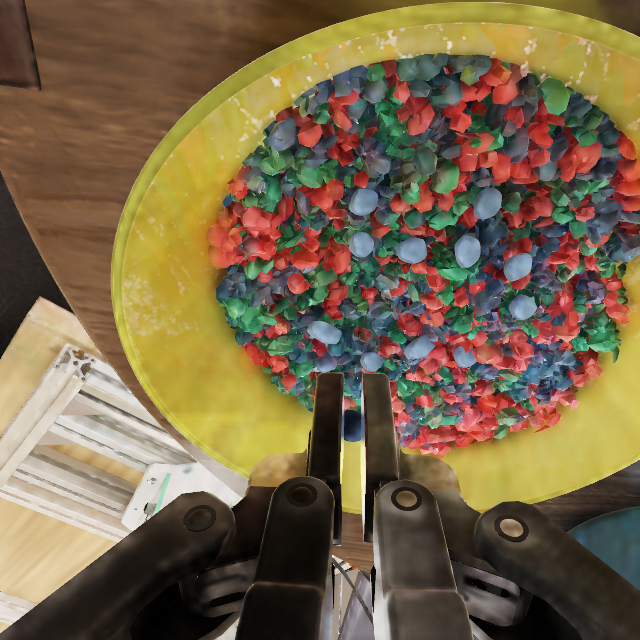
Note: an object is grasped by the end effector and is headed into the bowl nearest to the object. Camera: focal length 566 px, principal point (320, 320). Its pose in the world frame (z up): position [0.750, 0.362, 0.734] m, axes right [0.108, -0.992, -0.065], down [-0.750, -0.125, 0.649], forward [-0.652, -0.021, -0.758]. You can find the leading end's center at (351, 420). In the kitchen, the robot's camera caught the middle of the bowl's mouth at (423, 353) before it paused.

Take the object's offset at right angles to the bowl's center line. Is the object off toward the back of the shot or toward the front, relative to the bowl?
Toward the back

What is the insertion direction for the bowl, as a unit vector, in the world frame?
[0.00, 0.00, -1.00]

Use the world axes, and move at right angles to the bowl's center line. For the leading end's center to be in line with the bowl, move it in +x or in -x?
+x

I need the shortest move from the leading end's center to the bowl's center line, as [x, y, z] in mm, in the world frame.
[11.8, -18.3, 0.0]

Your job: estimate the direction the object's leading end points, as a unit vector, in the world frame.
[-0.21, -0.02, -0.98]

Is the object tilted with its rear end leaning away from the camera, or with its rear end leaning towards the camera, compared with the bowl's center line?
Towards

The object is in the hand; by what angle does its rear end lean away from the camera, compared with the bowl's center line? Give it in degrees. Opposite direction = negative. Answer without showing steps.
-12
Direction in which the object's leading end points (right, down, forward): [0.06, -0.47, 0.88]
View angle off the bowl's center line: 44°
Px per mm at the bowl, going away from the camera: 2.6
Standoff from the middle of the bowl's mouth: 17 mm
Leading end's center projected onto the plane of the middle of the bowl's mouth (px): (353, 374)
